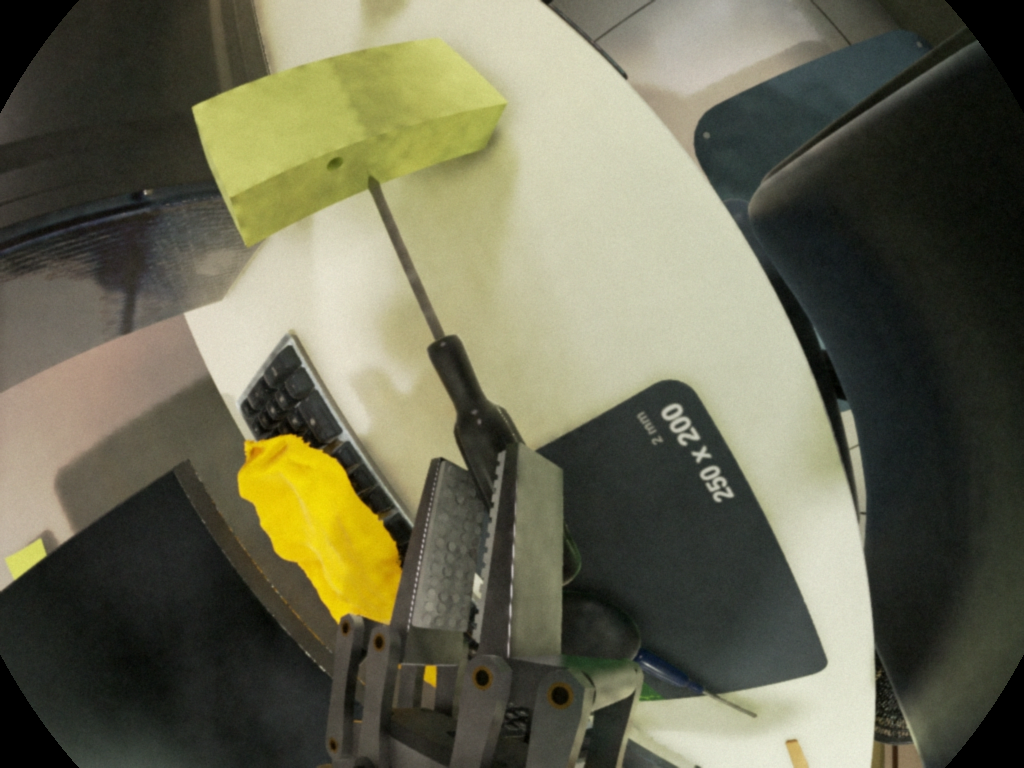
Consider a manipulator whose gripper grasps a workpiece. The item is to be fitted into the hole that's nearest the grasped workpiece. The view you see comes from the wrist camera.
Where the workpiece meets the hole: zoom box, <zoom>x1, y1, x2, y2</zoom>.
<zoom>320, 130, 440, 250</zoom>
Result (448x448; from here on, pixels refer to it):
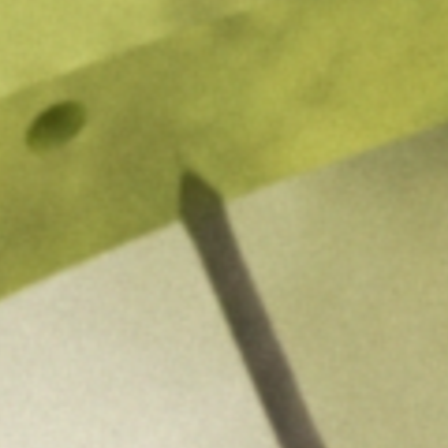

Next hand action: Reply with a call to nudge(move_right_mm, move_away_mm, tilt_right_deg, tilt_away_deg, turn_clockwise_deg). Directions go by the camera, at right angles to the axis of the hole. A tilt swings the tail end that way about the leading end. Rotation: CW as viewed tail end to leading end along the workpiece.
nudge(-7.3, -11.5, 11, -6, 0)
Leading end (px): (176, 148)
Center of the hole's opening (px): (56, 126)
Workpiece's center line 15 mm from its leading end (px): (231, 281)
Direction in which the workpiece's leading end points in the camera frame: [-0.41, -0.90, -0.14]
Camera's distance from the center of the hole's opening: 13.5 cm
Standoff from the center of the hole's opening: 1.7 mm
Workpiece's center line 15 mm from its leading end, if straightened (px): (256, 257)
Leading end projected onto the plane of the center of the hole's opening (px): (167, 136)
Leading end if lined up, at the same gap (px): (65, 138)
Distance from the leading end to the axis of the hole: 13.6 mm
